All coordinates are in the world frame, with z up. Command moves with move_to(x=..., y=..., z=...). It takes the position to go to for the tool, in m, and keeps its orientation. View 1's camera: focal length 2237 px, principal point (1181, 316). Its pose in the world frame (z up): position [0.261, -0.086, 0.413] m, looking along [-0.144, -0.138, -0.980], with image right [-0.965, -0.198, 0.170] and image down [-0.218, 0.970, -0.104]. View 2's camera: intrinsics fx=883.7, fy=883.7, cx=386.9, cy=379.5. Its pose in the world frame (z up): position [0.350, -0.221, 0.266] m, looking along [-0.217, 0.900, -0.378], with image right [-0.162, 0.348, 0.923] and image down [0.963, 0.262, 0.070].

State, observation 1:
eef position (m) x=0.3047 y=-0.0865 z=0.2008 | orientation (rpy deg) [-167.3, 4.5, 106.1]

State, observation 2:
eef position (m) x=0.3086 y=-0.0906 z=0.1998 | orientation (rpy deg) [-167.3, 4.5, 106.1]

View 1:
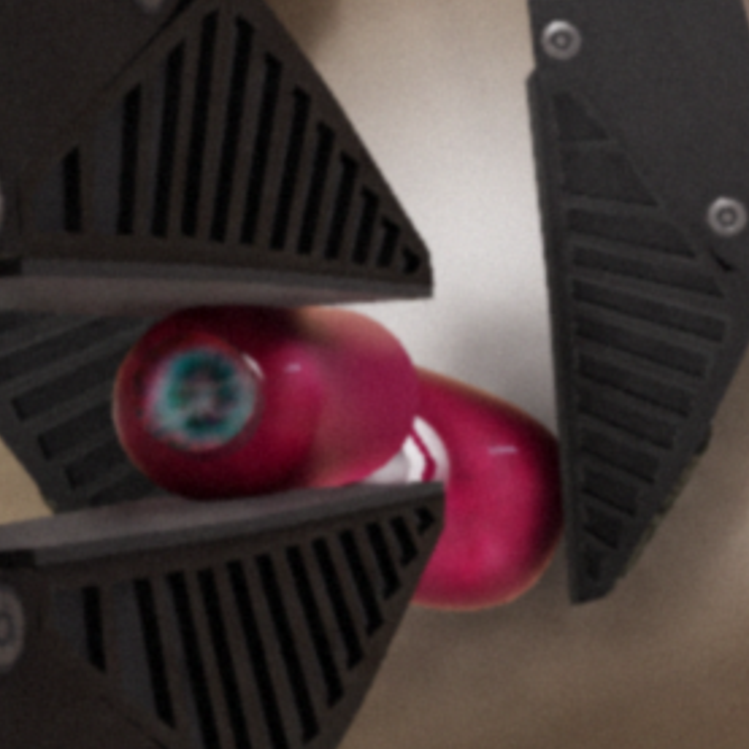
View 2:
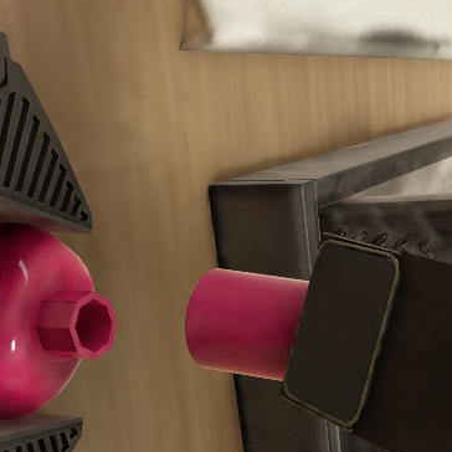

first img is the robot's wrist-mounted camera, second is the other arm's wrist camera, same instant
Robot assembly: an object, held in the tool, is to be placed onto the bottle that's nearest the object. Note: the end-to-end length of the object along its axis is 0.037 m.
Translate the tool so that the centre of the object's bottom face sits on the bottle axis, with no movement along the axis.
move_to(x=0.3094, y=-0.0840, z=0.1998)

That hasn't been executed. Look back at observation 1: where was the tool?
x=0.3047 y=-0.0865 z=0.2008

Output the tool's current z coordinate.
0.1998
